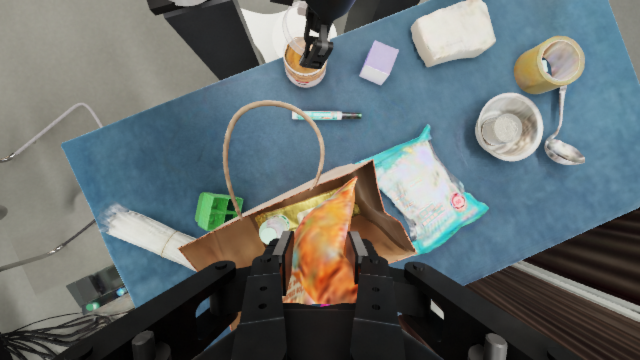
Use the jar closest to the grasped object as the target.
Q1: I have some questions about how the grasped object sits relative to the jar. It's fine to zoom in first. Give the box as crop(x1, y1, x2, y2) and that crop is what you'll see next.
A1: crop(260, 0, 390, 130)
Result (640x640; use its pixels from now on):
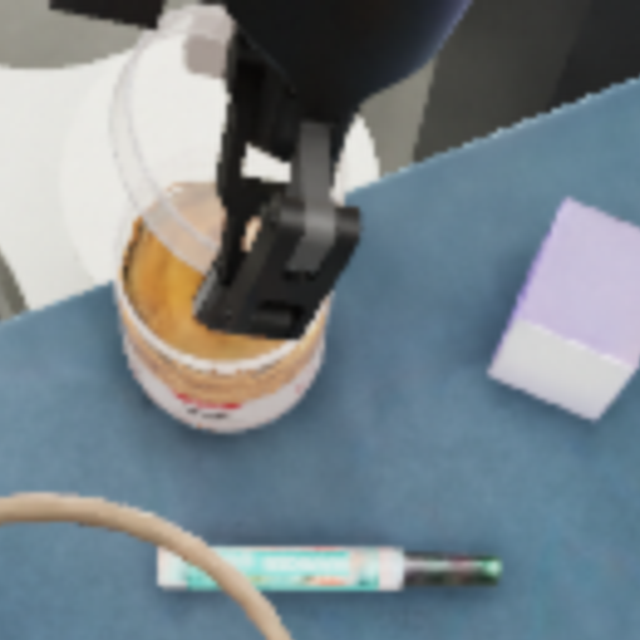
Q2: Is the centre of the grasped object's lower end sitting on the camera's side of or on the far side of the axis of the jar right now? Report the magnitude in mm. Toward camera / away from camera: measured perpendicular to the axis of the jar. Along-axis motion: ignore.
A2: 20.6 mm to the far side
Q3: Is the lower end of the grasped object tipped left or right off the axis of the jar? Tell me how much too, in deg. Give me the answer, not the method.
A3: 27° left
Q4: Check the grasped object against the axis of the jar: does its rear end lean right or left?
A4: Right
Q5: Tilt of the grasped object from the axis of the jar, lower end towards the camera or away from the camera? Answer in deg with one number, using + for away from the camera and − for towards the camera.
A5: 1
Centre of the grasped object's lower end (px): [223, 160]
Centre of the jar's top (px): [223, 255]
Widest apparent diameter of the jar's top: 226 px
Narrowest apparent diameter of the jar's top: 217 px
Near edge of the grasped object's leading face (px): [225, 282]
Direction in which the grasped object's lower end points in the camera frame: [-0.49, -0.01, 0.87]
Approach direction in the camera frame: [-0.05, 0.00, 1.00]
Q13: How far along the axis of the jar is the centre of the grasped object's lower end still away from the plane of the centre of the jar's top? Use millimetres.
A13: Hard to tell at this size: roughly 15 to 64 mm. A closer look would settle it.
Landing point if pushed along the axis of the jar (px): [224, 198]
